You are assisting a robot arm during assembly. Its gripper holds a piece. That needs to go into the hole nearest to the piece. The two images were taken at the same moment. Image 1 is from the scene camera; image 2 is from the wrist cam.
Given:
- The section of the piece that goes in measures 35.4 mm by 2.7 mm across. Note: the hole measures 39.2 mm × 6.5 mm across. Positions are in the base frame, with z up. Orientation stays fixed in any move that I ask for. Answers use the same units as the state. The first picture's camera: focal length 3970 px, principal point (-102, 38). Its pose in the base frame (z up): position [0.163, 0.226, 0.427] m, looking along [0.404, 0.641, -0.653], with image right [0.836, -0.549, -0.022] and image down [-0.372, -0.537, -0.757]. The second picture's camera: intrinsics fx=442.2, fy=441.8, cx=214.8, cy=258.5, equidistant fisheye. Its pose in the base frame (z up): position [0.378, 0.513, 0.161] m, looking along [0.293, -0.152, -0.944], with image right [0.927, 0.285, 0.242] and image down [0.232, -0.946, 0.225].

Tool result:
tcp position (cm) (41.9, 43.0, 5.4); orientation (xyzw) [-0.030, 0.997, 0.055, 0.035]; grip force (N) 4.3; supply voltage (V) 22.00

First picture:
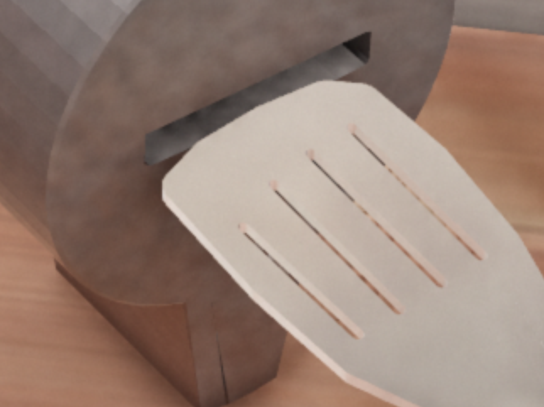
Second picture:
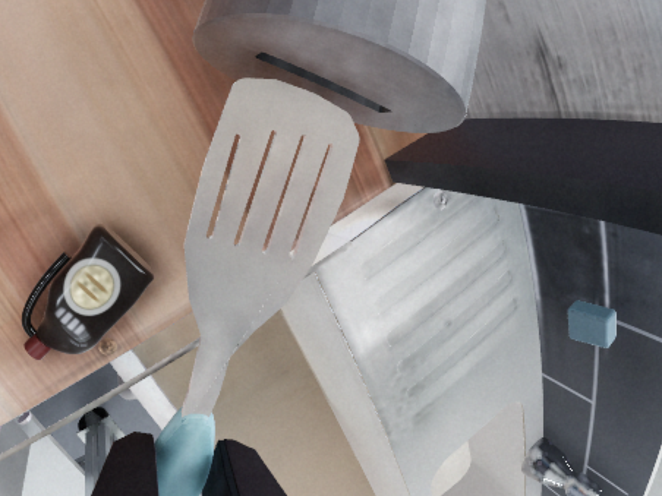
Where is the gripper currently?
(41.9, 43.0, 5.4)

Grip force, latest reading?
4.3 N
